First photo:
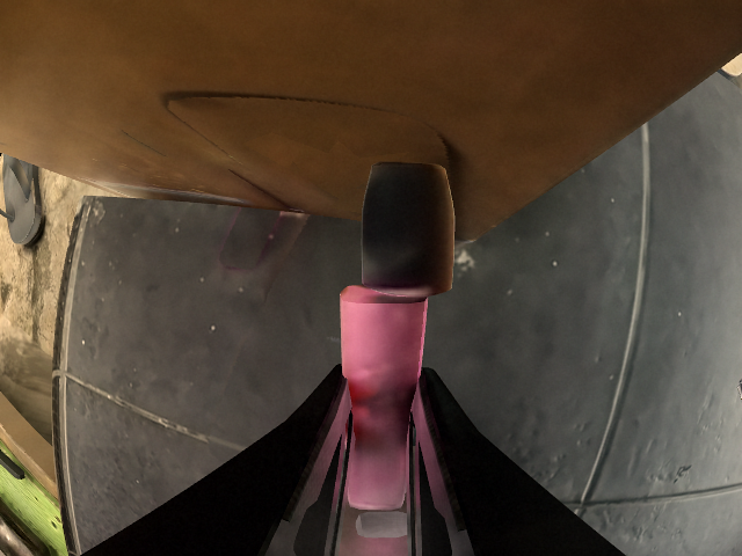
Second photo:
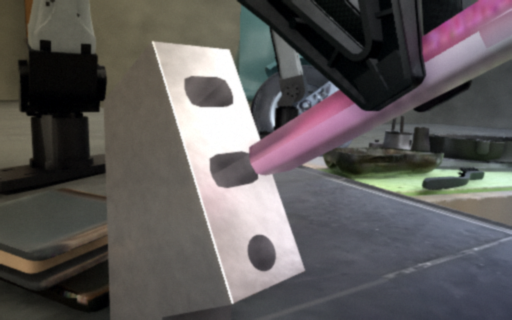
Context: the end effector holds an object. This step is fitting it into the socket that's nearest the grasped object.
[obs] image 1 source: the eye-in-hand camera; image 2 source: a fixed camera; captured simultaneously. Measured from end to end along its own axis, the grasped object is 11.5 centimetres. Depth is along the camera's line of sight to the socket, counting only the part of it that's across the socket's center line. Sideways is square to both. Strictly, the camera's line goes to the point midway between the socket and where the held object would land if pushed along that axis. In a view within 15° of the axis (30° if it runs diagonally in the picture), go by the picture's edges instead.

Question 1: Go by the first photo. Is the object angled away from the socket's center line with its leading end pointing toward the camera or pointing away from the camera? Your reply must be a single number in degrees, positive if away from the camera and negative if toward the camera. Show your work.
Leading end at (376, 498)
50 mm back along its center line: (379, 406)
If it were straight, that would be at (367, 408)
The difference has a component of 1.5 px away from the camera
At about 2.49 px/mm, that's 1.5 / 2.49 = 0.6 mm
Its back end leans asin(0.6 / 50) = 1° that way, so its leading end points toward the camera
=> -1

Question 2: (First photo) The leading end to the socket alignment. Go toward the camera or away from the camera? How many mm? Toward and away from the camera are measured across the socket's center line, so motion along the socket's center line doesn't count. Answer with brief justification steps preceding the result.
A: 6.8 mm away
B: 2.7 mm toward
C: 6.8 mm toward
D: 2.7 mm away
The first photo: leading end at (376, 498), socket at (382, 524)
The second photo: leading end at (272, 157), socket at (234, 169)
Let g be the gap along the axis, d the offset away from the first photo's camera, and s the offset to the right in the first photo
s ≈ -1.7 mm
In the first photo it looks 10.3 mm out along the axis: 0.45 g + 0.89 d + 0.01 s = 10.3
In the second photo it looks 12.9 mm out along the axis: 0.68 g - 0.13 d - 0.72 s = 12.9
Solving: g = 17.7 mm, d = 2.7 mm
=> B

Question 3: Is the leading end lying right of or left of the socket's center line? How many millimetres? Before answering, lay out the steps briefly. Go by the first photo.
Leading end at (376, 498), socket at (382, 524)
Gap along the axis ≈ 17.7 mm
Pushed straight in, it lands at (378, 519)
Its miss has a component of 4.3 px left
Scale that way ≈ 2.49 px/mm
Offset = 4.3 / 2.49 = 1.7 mm
=> 1.7 mm left

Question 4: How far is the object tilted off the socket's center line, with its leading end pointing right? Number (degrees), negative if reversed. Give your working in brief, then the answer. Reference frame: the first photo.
Leading end at (376, 498)
50 mm back along its center line: (379, 406)
If it were straight, that would be at (367, 408)
The difference has a component of 12.4 px right
At about 3.59 px/mm, that's 12.4 / 3.59 = 3.5 mm
Its back end leans asin(3.5 / 50) = 4° that way, so its leading end points left
=> -4
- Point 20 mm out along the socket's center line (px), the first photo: (381, 501)
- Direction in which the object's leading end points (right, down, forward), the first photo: [-0.01, 0.91, 0.41]
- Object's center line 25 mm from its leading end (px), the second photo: (326, 128)
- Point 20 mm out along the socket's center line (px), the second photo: (270, 148)
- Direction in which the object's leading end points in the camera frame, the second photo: [-0.58, 0.33, 0.75]
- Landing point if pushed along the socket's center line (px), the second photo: (240, 174)

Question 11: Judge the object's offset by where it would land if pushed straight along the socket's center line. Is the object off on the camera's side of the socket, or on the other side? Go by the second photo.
the other side

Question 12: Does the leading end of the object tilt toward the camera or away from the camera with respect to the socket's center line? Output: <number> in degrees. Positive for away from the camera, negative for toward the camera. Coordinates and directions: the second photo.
4

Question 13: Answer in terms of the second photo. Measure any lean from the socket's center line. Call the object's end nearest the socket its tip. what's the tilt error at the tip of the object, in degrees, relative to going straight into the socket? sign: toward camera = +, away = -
-4°
